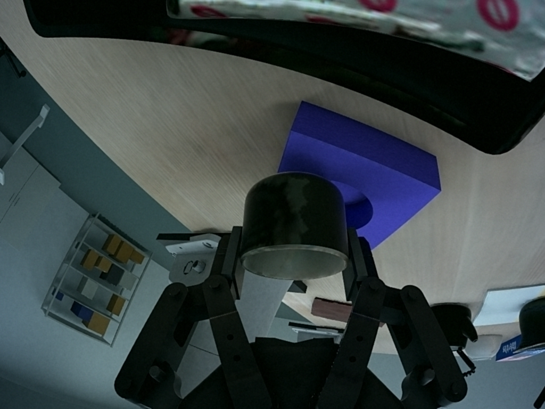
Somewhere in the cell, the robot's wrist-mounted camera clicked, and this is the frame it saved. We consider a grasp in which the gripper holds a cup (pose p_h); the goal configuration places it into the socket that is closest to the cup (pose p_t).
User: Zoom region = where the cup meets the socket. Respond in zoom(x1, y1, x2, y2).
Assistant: zoom(160, 10, 480, 330)
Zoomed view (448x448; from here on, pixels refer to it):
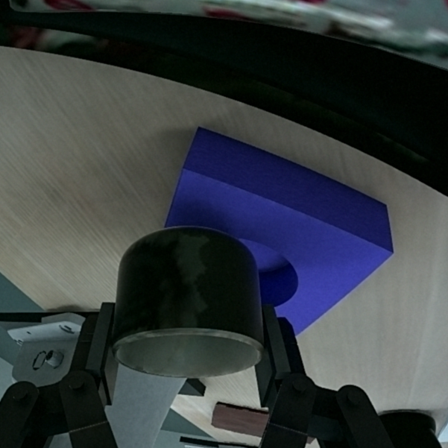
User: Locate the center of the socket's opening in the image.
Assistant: (237, 278)
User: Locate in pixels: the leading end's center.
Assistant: (188, 260)
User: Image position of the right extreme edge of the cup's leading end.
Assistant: (248, 262)
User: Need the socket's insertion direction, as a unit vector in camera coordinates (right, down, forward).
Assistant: [0.28, -0.80, 0.53]
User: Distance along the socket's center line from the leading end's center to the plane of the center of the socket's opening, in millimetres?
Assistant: 14.5 mm
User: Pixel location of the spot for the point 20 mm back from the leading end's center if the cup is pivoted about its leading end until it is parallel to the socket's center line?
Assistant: (176, 299)
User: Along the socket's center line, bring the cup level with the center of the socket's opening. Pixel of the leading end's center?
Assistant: (195, 234)
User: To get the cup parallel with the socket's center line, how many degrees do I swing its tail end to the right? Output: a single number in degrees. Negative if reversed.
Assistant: -13.9
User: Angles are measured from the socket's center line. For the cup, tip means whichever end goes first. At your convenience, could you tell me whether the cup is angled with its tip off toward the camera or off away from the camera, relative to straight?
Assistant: Toward
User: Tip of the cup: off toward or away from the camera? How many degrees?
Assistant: Toward, 3.3°
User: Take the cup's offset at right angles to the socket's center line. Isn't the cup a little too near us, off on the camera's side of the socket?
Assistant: Yes
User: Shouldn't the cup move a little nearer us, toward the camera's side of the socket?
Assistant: No
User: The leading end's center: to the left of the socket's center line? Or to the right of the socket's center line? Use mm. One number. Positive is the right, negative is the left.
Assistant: -24.0
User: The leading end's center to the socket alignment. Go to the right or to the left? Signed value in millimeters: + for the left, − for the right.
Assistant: -24.0
